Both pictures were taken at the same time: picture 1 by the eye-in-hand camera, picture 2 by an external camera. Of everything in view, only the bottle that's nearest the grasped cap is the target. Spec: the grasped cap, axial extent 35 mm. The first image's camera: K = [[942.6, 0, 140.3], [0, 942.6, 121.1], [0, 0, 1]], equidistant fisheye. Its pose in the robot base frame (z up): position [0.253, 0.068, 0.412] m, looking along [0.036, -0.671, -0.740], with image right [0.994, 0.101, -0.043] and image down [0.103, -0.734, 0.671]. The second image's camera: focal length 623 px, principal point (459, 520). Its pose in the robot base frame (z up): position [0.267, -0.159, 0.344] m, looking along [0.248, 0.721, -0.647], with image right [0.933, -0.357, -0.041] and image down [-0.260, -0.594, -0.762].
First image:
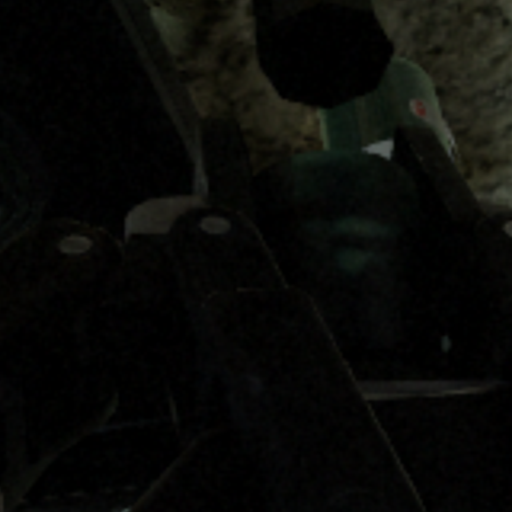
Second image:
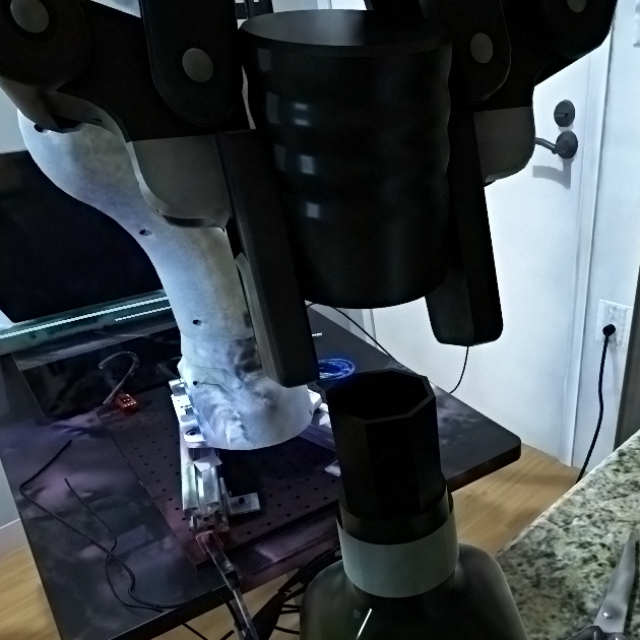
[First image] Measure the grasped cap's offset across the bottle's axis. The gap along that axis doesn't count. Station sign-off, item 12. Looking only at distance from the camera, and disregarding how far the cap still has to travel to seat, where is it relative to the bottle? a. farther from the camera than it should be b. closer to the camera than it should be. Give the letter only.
a

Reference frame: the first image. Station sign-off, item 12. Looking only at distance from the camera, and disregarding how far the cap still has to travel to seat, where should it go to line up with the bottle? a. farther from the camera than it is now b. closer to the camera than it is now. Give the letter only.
b

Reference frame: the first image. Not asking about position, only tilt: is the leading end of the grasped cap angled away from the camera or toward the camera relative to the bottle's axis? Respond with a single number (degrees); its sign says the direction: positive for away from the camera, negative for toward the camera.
-7

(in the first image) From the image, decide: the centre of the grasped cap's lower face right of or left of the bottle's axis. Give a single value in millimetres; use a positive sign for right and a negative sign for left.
-3.8

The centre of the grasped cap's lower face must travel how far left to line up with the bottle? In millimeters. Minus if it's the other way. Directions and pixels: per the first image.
-3.8
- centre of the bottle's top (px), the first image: (326, 57)
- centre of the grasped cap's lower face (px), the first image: (326, 206)
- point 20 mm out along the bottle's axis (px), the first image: (338, 131)
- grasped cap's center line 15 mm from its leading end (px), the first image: (335, 284)
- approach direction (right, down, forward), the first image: [0.04, -0.67, 0.74]
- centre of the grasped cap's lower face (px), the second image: (363, 268)
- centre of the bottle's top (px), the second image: (379, 394)
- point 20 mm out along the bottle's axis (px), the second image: (367, 306)
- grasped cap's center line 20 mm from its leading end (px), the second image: (354, 146)
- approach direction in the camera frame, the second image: [0.04, 0.76, 0.65]
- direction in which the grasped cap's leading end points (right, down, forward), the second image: [-0.03, 0.69, 0.72]
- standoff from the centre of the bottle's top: 30.2 mm
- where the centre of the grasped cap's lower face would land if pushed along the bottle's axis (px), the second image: (383, 411)
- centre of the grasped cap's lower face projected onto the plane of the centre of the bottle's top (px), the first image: (310, 89)

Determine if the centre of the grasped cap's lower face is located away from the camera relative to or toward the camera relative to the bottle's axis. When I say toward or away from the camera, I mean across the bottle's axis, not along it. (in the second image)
toward

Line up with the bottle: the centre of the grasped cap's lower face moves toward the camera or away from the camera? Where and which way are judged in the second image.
away
